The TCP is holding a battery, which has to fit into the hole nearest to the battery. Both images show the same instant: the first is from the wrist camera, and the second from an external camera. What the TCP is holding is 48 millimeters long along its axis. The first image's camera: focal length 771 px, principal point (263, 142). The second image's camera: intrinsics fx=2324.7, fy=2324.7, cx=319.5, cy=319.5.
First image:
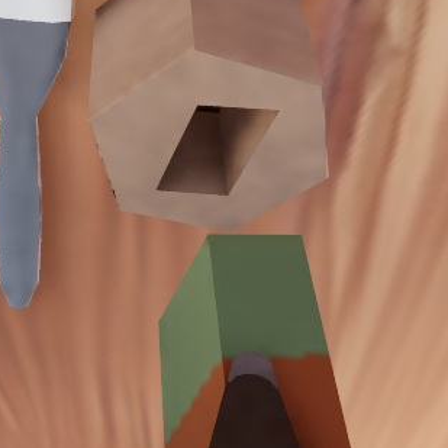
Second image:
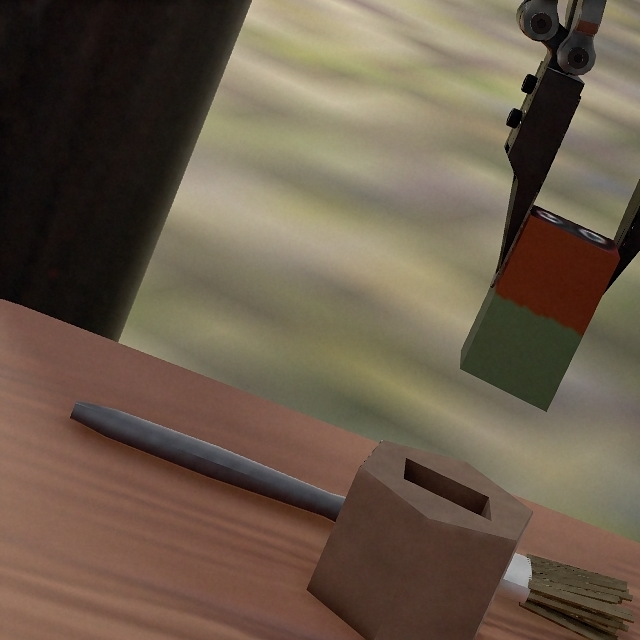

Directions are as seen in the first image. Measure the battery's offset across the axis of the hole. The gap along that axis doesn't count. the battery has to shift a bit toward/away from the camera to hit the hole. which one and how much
away, 1.9 mm
